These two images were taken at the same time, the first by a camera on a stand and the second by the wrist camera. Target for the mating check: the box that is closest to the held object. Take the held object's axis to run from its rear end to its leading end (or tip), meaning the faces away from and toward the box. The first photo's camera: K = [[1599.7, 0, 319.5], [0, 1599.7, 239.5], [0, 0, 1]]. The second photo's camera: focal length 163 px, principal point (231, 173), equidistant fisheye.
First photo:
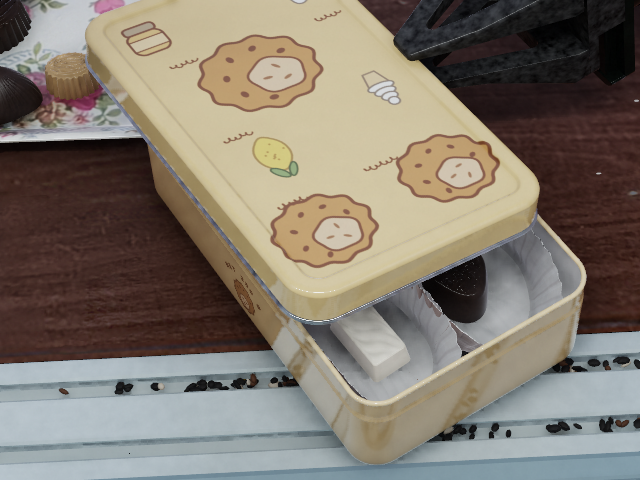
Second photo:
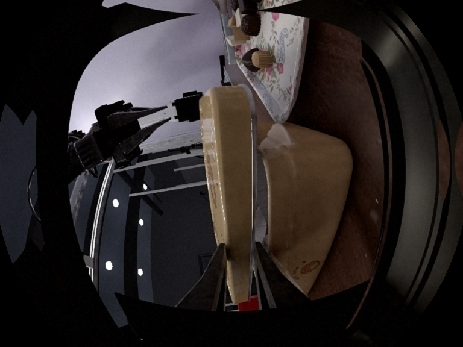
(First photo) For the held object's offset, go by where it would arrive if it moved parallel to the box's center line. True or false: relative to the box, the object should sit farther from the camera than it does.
False
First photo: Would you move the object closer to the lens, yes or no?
Yes
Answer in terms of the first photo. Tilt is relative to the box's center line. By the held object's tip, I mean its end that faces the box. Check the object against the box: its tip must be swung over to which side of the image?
Right
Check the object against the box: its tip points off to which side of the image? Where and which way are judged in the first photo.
Left
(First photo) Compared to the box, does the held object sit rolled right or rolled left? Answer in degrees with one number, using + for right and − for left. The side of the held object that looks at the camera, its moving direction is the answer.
0
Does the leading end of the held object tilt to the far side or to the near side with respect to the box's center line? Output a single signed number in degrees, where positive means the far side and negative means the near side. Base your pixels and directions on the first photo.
-8
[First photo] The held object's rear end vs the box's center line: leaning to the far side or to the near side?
Far side
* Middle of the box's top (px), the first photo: (355, 190)
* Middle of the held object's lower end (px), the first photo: (301, 132)
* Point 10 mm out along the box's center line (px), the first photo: (355, 176)
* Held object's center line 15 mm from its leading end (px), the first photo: (302, 106)
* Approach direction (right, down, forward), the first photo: [0.03, 0.58, 0.81]
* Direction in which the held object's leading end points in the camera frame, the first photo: [-0.03, 0.69, 0.73]
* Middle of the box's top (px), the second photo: (251, 230)
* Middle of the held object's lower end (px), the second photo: (231, 205)
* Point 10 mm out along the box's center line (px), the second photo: (241, 232)
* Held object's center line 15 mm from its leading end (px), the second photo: (215, 208)
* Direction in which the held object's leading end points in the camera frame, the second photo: [0.97, -0.14, 0.19]
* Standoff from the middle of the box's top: 15.1 mm
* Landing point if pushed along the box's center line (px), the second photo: (247, 202)
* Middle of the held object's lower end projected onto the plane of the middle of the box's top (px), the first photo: (302, 154)
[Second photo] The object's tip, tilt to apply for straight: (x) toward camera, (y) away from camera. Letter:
x
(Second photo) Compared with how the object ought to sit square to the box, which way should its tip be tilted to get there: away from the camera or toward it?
Toward it
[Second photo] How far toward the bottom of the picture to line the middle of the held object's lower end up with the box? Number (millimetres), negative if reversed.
27.4
